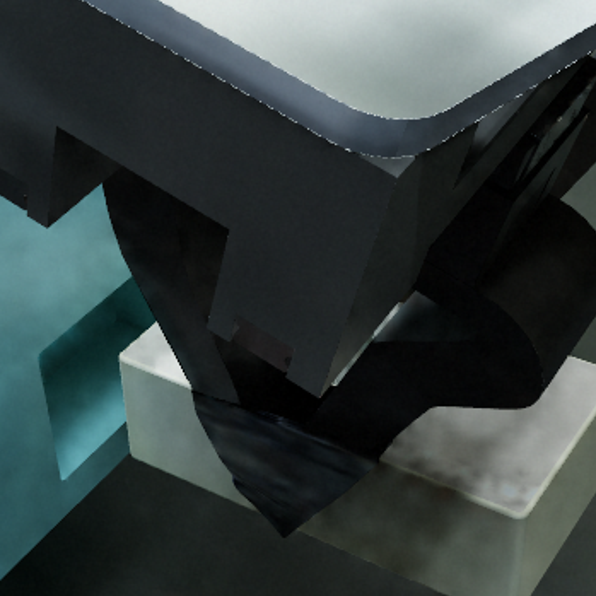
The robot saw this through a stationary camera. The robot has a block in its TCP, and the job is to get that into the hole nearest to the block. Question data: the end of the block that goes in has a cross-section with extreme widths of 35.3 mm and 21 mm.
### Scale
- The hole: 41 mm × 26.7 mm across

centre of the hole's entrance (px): [127, 351]
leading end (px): [183, 350]
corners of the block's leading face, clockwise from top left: [113, 354], [238, 249], [243, 346], [125, 456]
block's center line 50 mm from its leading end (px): [450, 451]
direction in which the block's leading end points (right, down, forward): [-0.84, -0.29, 0.46]
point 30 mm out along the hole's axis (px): [277, 406]
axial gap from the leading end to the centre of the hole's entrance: 9 mm
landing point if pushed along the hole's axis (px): [142, 335]
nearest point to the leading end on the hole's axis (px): [168, 366]

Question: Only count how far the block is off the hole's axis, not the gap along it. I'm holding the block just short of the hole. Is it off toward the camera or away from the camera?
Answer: It's off away from the camera.

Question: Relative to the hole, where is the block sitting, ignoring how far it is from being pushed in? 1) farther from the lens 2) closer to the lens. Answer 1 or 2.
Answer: 1

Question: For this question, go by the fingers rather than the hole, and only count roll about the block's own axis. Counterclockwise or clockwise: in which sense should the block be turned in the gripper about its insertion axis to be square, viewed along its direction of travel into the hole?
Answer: Counterclockwise

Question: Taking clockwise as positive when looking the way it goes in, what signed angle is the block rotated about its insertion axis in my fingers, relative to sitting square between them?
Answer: 6°

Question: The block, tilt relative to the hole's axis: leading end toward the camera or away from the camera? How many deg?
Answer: 0°
